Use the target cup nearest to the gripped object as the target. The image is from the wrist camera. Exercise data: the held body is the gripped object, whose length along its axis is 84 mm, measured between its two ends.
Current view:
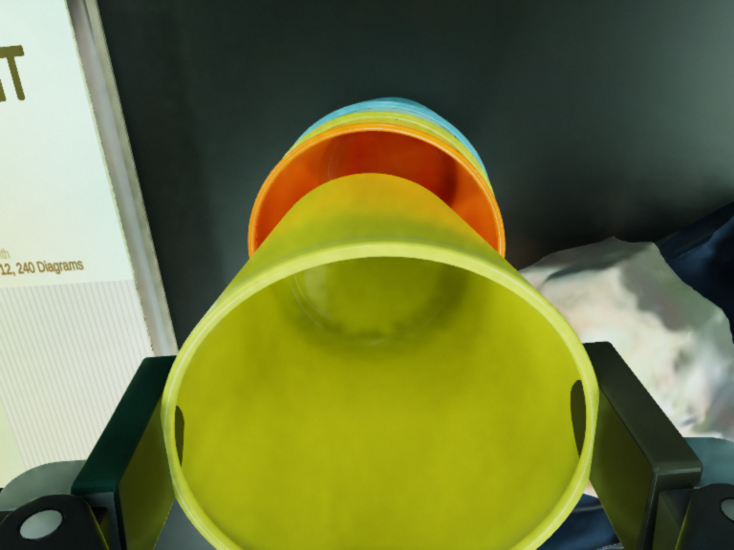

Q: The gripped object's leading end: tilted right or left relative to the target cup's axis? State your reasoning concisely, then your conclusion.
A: Leading end at (369, 263)
50 mm back along its center line: (375, 351)
If it were straight, that would be at (352, 349)
The difference has a component of 23.1 px right
At about 4.49 px/mm, that's 23.1 / 4.49 = 5.1 mm
Its back end leans asin(5.1 / 50) = 6° that way, so its leading end points left
=> left
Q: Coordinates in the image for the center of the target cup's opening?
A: (374, 253)
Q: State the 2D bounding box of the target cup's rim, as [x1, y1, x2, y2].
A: [255, 131, 498, 358]
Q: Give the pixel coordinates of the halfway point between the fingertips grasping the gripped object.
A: (376, 368)
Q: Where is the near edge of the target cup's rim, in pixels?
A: (397, 132)
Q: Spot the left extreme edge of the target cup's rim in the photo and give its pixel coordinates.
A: (254, 230)
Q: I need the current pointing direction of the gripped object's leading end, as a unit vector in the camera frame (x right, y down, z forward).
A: [-0.02, -0.41, 0.91]
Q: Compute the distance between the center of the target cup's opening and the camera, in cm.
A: 19.9 cm
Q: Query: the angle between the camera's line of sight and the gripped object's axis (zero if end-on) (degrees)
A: 23°
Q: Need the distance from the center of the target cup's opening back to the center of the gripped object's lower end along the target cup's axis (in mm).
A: 7.2 mm
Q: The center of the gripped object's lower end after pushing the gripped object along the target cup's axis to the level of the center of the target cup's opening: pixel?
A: (370, 254)
